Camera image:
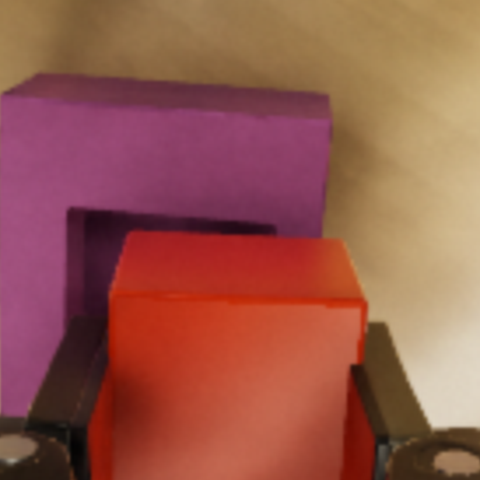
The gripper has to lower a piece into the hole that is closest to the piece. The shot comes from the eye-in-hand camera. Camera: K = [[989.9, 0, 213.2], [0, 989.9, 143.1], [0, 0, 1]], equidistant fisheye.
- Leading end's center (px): (231, 333)
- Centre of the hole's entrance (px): (165, 314)
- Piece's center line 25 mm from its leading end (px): (232, 407)
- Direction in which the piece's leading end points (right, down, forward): [0.01, -0.21, 0.98]
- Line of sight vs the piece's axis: 23.0 degrees
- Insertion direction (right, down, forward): [0.09, -0.21, 0.97]
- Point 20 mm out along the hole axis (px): (146, 366)
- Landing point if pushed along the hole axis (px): (234, 316)
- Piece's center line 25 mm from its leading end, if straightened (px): (216, 408)

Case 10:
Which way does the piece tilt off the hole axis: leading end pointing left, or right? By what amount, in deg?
Left, 4.6 degrees

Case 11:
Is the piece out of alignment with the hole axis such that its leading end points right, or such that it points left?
Left
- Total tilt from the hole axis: 4.9 degrees
